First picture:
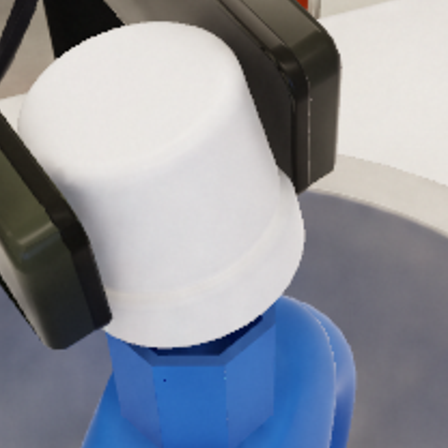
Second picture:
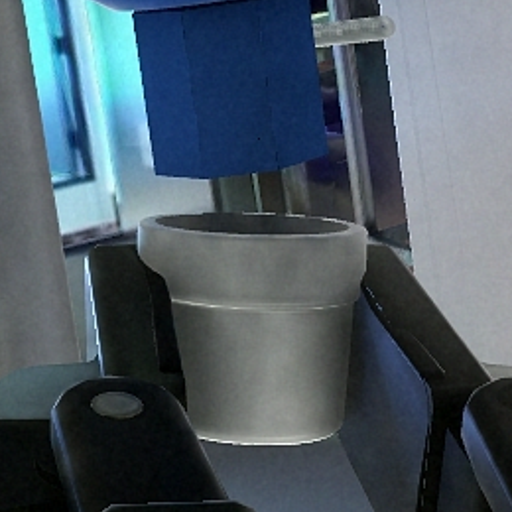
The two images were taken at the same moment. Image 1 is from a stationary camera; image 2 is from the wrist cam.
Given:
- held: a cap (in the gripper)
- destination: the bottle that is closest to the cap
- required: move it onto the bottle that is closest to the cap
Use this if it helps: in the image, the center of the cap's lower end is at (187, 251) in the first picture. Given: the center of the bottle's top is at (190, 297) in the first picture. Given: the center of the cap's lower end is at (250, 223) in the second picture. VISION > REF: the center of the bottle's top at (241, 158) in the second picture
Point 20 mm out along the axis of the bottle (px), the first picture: (180, 167)
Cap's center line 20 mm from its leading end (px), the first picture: (133, 116)
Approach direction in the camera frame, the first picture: [0.06, 0.65, 0.75]
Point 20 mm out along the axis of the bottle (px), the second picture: (265, 328)
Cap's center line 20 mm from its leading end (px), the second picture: (246, 397)
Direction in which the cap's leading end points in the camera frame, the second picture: [0.01, -1.00, -0.06]
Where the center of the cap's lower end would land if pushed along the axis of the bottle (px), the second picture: (241, 158)
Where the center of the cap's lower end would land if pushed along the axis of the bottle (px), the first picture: (190, 296)

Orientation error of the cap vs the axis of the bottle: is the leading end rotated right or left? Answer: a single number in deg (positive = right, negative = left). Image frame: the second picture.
9

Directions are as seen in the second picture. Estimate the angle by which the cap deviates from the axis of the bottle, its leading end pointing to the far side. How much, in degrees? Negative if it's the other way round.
7

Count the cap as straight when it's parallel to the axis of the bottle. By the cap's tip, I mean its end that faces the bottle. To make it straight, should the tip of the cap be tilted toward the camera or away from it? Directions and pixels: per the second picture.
The tip should be tilted 7° toward the camera.

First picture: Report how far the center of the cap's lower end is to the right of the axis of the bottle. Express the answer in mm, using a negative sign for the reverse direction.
0.0
